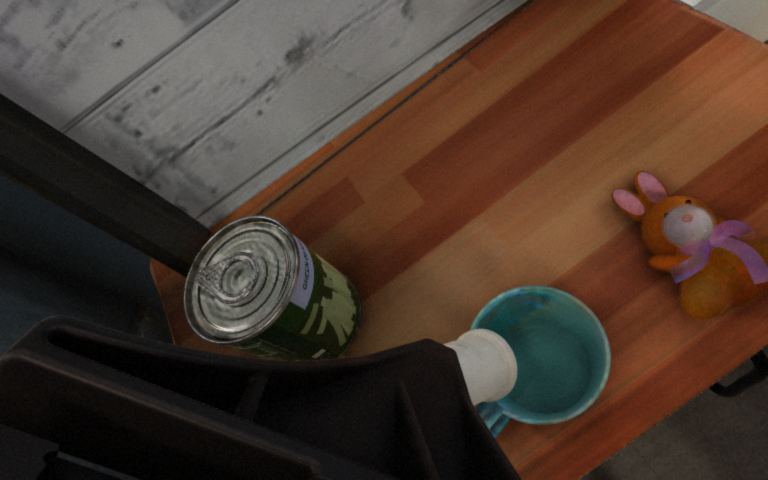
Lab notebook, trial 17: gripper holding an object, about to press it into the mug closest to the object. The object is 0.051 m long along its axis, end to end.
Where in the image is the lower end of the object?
(485, 363)

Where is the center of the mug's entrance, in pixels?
(534, 350)

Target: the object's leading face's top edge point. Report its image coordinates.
(475, 328)

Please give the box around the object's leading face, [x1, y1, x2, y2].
[456, 328, 518, 399]

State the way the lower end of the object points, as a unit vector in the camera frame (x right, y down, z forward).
[0.68, -0.01, 0.74]

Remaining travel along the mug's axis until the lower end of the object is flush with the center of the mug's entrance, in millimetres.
Hard to tell when looking along the axis: probably 0 to 22 mm. A look from the side would settle it.

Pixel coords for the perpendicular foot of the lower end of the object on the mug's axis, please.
(532, 346)

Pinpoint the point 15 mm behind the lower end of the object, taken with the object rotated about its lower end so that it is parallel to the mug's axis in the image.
(478, 356)

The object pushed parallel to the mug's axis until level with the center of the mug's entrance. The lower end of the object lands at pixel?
(489, 367)

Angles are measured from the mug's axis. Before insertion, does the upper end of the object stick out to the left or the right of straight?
left

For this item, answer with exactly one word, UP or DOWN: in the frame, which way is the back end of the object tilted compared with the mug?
DOWN

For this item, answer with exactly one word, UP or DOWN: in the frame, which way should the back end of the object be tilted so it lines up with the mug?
UP

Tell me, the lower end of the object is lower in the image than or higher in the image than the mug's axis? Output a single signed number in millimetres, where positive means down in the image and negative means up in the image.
5.6

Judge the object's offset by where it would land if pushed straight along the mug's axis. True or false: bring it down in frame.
False

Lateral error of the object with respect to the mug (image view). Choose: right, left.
Left

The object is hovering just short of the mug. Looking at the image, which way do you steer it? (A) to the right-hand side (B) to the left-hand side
A
